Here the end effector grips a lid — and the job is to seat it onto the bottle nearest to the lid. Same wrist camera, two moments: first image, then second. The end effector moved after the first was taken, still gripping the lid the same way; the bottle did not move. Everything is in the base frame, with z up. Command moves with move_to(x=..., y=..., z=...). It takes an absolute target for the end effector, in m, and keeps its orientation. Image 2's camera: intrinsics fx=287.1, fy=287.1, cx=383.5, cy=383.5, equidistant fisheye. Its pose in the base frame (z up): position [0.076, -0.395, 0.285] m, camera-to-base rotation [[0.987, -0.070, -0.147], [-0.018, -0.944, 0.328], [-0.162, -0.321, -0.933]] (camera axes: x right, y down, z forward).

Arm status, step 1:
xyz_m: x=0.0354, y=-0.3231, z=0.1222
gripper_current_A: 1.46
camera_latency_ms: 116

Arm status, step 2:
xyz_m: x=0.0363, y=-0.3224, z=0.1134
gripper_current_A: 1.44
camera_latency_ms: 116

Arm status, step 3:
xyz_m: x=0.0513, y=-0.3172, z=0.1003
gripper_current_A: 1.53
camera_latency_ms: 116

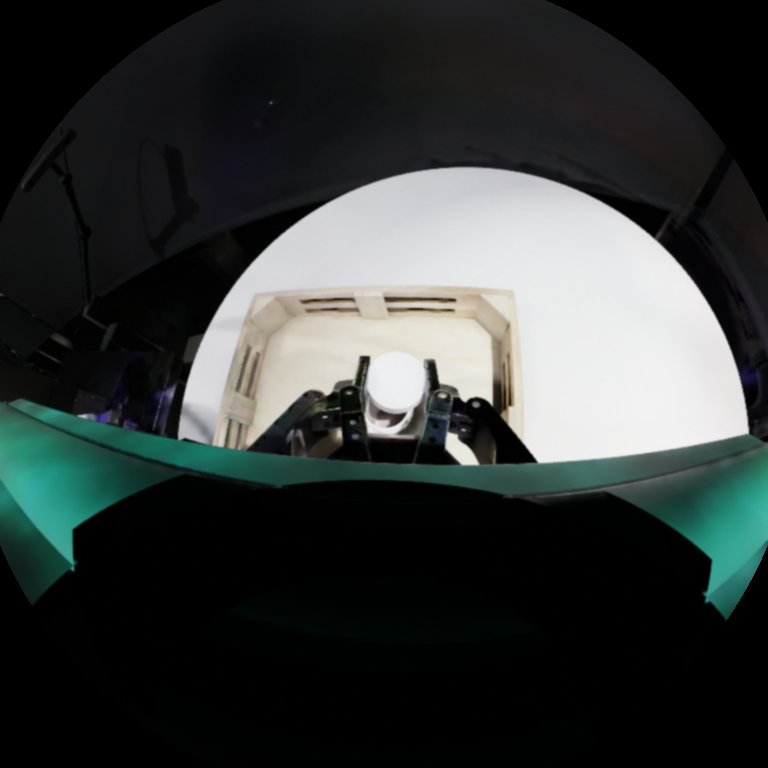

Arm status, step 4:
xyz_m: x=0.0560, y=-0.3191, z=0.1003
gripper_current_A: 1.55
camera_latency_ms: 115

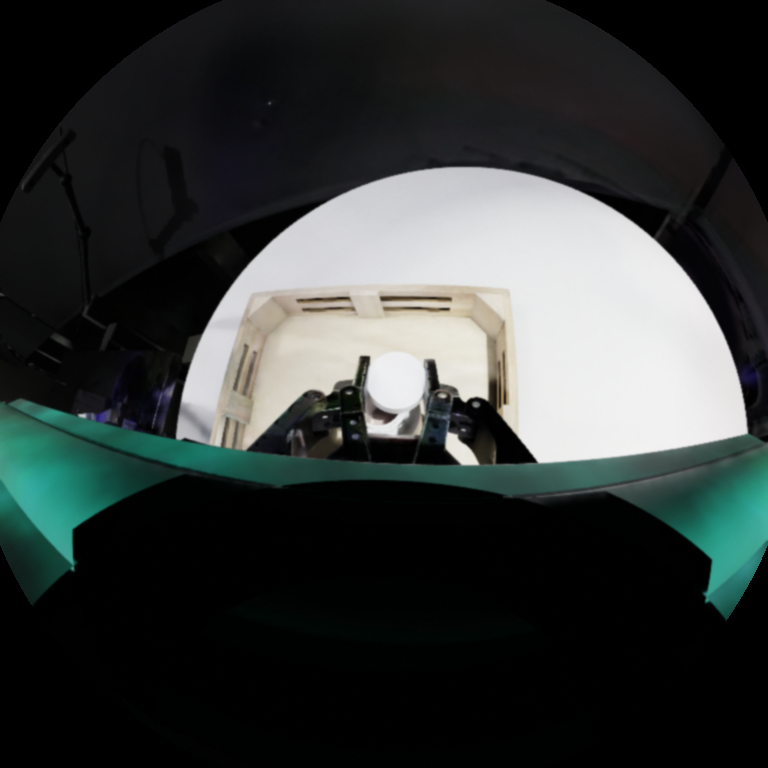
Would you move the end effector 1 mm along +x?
move_to(x=0.0570, y=-0.3191, z=0.1003)
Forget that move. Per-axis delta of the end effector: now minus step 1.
x=0.0206, y=0.0040, z=-0.0219
